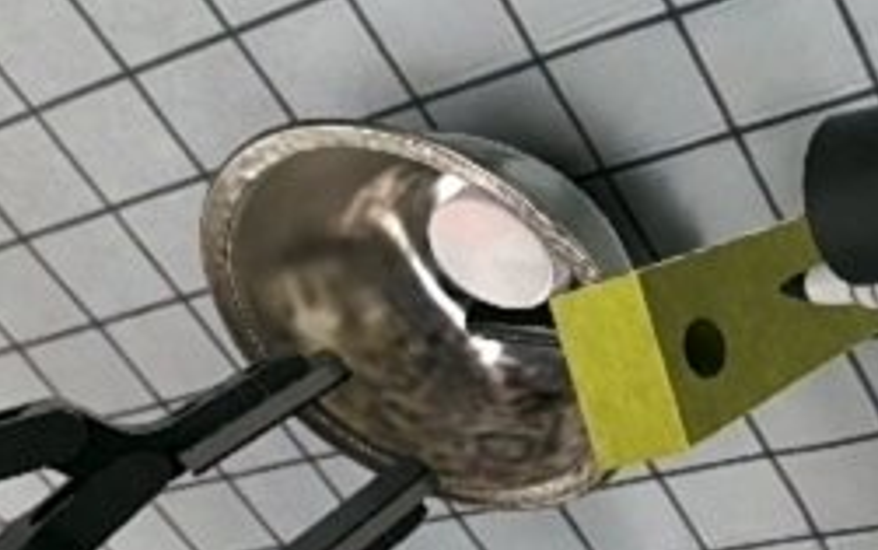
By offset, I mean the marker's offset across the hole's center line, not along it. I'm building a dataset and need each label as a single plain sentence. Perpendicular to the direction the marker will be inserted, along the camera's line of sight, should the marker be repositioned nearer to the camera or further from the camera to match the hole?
It should be repositioned further from the camera.
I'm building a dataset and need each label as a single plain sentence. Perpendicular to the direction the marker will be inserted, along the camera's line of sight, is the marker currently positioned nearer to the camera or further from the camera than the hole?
It is positioned nearer to the camera.
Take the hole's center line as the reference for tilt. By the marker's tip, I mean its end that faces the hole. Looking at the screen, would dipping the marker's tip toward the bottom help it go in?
Yes
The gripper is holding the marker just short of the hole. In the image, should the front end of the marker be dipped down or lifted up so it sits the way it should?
down
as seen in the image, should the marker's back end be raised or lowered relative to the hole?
it should be raised.
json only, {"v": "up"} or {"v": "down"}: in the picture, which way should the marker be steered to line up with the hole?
{"v": "down"}
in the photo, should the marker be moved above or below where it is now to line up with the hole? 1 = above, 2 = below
2
